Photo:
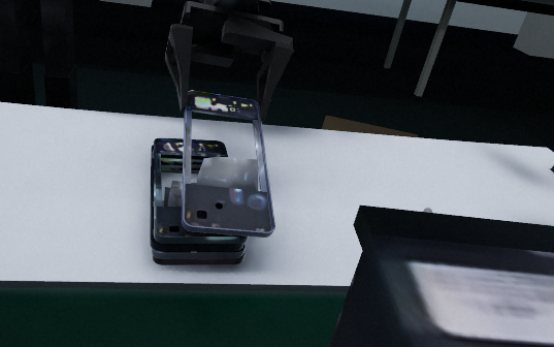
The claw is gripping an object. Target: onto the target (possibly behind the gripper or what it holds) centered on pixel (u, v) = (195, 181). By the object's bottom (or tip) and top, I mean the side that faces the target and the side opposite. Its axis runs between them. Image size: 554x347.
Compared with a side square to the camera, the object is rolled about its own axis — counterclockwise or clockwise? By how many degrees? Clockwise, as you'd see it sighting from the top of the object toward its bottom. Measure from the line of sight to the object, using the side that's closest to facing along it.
15.7° counterclockwise
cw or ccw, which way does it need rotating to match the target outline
ccw
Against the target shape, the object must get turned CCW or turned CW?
CCW
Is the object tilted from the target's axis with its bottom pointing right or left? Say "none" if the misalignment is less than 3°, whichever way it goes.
Left
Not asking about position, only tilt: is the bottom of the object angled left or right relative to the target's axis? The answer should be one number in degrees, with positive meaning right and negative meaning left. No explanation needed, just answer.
-6.4
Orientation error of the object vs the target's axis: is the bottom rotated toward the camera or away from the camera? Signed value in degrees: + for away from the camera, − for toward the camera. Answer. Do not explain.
16.9
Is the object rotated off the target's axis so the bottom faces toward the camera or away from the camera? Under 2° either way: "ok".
Away
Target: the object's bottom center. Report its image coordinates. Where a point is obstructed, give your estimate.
(224, 159)
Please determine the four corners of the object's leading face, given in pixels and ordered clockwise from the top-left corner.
(184, 94), (257, 105), (274, 238), (180, 231)
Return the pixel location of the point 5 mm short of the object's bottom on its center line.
(225, 155)
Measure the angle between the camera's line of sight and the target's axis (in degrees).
57.1
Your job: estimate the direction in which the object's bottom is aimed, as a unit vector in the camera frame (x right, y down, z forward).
[-0.26, 0.66, 0.71]
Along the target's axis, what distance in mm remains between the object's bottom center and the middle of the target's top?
27.9 mm
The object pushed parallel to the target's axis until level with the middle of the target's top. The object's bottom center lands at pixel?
(220, 184)
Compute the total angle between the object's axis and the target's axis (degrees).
18.0
